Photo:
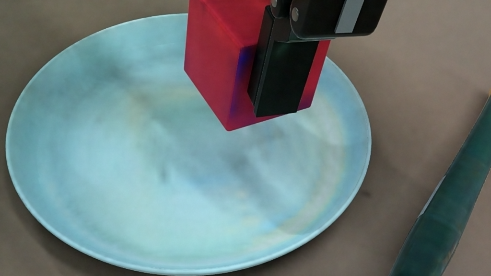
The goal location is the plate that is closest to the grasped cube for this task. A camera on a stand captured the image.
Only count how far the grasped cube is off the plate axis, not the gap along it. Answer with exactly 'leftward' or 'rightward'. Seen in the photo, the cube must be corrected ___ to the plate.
leftward
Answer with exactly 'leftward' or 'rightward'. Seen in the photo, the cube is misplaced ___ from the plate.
rightward
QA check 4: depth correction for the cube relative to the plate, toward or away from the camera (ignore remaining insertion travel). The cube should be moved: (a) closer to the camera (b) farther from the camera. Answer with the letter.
a
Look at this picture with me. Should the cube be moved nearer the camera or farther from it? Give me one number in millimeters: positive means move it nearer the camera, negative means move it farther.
+8.7 mm
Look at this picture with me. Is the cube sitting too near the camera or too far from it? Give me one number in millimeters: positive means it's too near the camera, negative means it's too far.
-8.7 mm
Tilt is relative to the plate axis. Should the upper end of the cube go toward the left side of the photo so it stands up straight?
Yes
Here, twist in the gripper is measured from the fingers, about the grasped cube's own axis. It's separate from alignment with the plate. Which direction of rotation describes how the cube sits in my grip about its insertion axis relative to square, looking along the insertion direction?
Counterclockwise
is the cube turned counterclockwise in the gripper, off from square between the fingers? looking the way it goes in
yes
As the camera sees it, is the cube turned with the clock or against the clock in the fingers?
against
